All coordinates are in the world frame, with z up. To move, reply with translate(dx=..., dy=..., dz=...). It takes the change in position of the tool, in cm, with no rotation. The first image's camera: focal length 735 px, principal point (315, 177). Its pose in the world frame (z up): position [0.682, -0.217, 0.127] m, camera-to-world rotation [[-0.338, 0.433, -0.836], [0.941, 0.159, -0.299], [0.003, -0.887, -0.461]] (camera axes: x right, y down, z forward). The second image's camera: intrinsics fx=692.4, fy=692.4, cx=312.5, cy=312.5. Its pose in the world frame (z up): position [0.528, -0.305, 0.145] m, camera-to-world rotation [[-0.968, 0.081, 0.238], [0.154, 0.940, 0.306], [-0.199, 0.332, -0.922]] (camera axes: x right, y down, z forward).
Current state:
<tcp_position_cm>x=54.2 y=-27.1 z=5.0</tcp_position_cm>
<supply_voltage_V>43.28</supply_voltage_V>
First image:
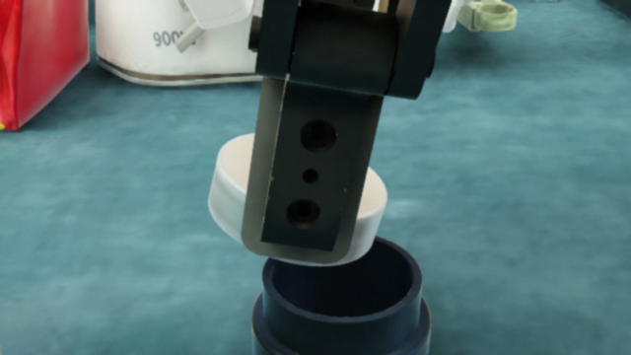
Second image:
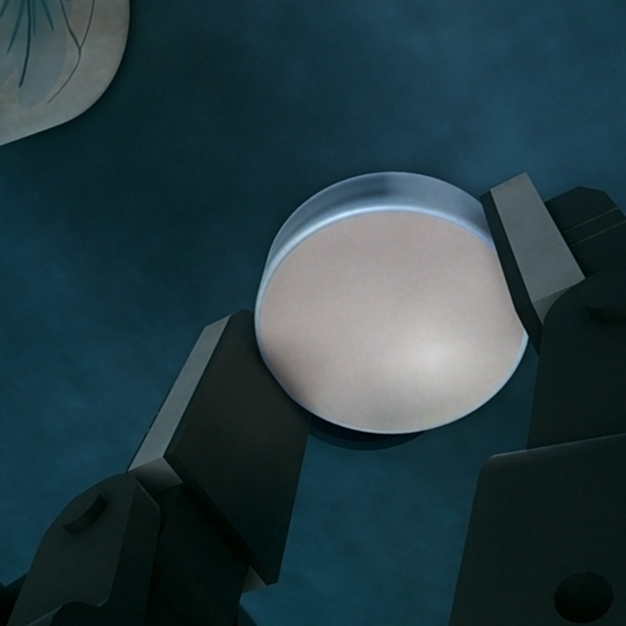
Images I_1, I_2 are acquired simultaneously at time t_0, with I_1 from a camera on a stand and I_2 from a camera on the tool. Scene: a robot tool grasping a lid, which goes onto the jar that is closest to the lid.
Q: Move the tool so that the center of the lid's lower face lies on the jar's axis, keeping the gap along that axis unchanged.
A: translate(dx=0.8, dy=1.5, dz=0.0)
